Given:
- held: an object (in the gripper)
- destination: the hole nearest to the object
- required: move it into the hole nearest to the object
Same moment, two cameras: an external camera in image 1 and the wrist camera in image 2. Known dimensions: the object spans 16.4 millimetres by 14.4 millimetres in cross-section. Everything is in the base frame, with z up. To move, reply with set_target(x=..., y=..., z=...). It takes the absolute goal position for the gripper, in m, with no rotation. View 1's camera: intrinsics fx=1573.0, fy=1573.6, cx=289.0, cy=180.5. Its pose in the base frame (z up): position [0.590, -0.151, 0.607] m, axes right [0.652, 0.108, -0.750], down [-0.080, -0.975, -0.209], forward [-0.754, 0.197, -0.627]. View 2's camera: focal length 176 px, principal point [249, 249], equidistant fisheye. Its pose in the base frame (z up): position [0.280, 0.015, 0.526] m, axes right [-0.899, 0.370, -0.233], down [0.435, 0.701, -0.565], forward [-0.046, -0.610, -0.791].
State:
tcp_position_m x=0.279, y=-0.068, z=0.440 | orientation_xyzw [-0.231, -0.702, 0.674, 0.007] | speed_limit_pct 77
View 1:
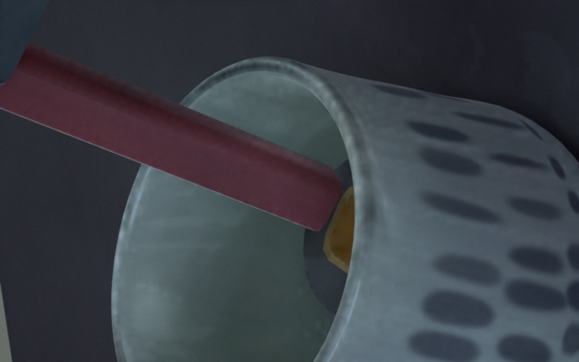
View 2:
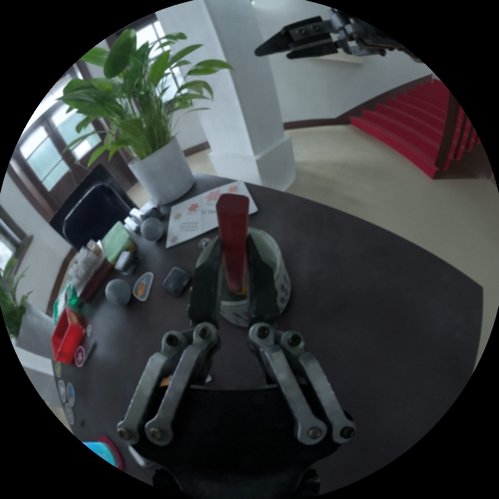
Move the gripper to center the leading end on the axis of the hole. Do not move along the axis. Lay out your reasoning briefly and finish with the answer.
Now at x=0.279, y=-0.068, z=0.440
Move by x=-0.006, y=-0.005, z=0.000
x: 0.279 - 0.006 = 0.273
y: -0.068 - 0.005 = -0.073
z: 0.440 + 0.000 = 0.440
Answer: set_target(x=0.273, y=-0.073, z=0.440)
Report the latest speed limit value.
77%
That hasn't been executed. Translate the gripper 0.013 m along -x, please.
set_target(x=0.266, y=-0.068, z=0.440)
